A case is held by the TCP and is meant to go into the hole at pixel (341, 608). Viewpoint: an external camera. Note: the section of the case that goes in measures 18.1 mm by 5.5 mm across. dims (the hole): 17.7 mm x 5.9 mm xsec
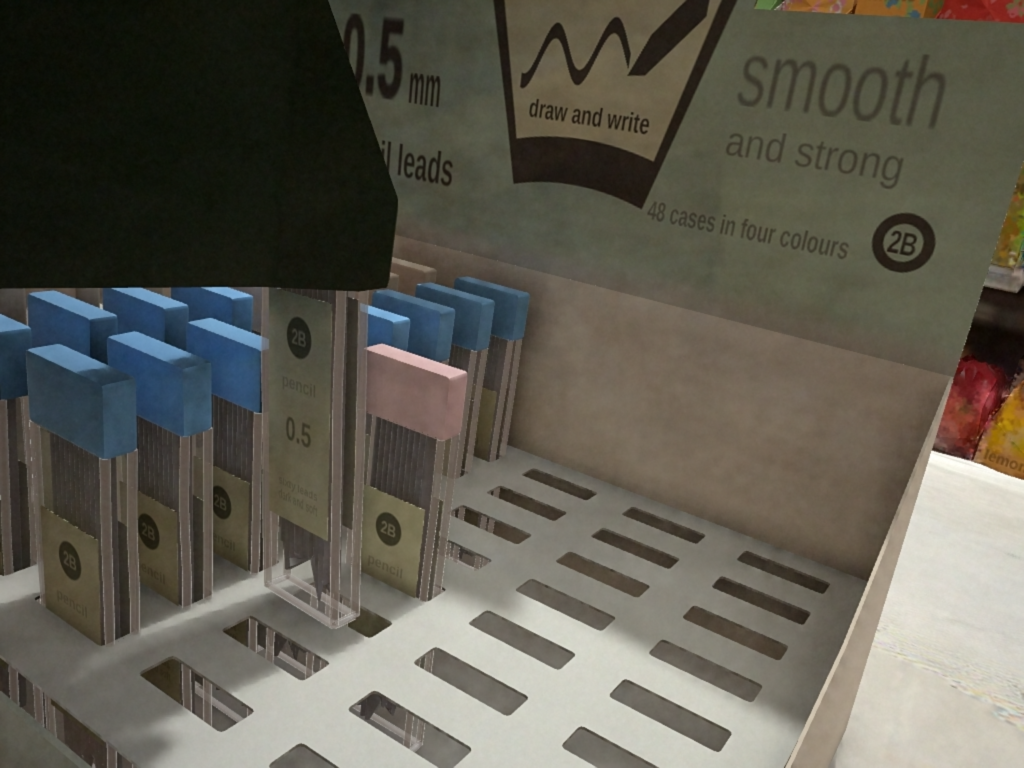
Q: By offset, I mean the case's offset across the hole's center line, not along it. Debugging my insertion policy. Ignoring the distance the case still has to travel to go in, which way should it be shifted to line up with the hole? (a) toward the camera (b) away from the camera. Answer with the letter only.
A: b

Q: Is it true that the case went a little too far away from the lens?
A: No

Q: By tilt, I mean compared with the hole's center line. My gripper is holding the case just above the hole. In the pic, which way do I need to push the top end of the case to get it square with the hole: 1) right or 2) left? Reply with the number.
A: 1

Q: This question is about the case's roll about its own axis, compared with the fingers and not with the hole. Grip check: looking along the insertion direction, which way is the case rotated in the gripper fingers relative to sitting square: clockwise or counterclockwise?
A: Clockwise

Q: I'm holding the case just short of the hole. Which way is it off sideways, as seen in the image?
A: Left.

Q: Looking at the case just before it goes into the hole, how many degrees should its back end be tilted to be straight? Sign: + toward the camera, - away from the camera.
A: +3°

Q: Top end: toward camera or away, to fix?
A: toward

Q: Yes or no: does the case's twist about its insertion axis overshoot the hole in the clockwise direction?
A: Yes
